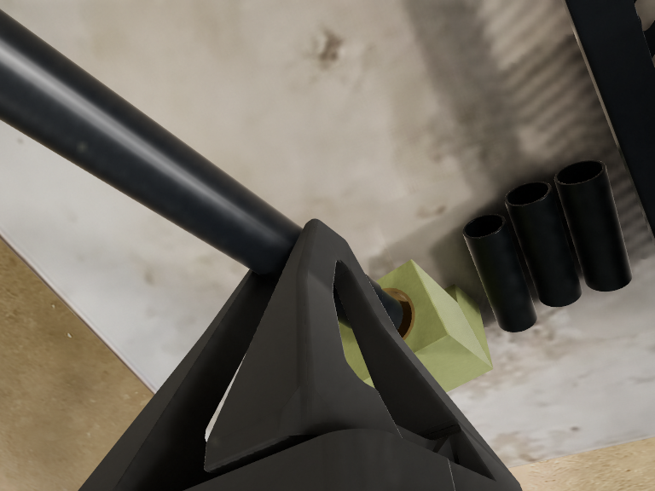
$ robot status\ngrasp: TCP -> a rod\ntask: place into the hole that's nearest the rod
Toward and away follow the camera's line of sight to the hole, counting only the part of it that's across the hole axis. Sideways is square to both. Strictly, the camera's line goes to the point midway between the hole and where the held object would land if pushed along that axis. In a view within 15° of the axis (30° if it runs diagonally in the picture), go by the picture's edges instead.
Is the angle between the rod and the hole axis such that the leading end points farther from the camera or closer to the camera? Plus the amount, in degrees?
closer, 12.4°

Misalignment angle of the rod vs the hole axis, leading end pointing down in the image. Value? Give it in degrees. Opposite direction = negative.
0.2

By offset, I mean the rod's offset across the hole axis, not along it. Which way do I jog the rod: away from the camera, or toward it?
away

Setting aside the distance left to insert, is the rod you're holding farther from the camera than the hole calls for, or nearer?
Nearer
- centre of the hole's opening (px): (384, 318)
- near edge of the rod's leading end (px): (398, 328)
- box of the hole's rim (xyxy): [359, 291, 411, 346]
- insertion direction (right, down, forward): [0.54, 0.41, 0.73]
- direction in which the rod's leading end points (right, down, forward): [0.66, 0.48, 0.57]
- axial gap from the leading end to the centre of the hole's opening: 7 mm
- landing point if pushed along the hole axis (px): (393, 325)
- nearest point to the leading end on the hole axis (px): (375, 312)
